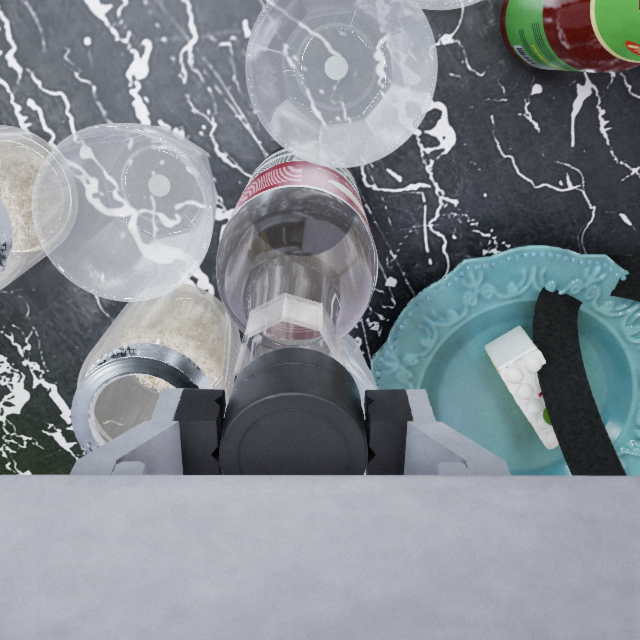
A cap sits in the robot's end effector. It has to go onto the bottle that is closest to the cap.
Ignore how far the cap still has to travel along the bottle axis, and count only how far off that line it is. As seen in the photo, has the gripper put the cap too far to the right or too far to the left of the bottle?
It has put it too far to the right.

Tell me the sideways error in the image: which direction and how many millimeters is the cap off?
Right, 2.5 mm

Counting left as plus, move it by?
2.5 mm

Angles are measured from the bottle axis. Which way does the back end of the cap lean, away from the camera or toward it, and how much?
Away from the camera, 4 degrees.

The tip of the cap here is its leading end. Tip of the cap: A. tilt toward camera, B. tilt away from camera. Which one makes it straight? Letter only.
B

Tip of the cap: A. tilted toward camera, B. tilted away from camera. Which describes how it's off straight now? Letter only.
A

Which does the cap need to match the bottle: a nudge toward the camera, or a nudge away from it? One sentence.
It needs a nudge toward the camera.

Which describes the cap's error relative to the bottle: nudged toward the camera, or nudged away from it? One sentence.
It's nudged away from the camera.
